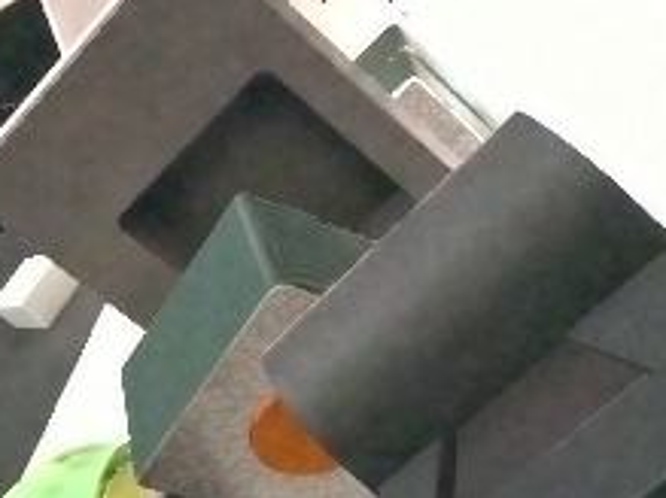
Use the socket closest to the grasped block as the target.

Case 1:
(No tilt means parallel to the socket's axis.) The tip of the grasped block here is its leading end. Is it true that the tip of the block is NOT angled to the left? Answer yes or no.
no
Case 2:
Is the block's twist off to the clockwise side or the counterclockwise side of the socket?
counterclockwise
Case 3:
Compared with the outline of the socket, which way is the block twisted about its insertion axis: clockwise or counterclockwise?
It's twisted counterclockwise.
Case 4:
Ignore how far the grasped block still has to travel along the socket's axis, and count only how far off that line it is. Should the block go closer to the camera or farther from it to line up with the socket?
Closer
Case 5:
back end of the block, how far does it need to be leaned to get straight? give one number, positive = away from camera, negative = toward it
-10.7°
